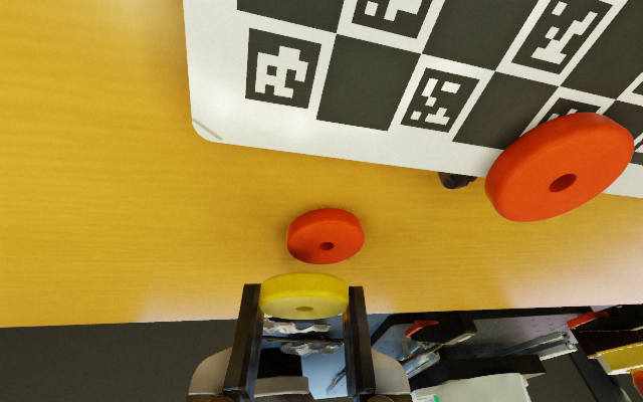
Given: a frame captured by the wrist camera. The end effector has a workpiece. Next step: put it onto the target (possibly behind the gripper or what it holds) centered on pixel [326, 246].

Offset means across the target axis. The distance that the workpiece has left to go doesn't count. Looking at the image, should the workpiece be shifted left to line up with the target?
No
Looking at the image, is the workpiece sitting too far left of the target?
Yes
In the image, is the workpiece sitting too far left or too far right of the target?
Left
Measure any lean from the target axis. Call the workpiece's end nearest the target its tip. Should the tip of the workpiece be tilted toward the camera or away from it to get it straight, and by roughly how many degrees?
Away from the camera, 6°
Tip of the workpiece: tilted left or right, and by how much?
Right by 4°
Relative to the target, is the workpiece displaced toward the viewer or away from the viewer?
Toward the viewer
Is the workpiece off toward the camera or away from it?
toward
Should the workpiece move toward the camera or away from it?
away
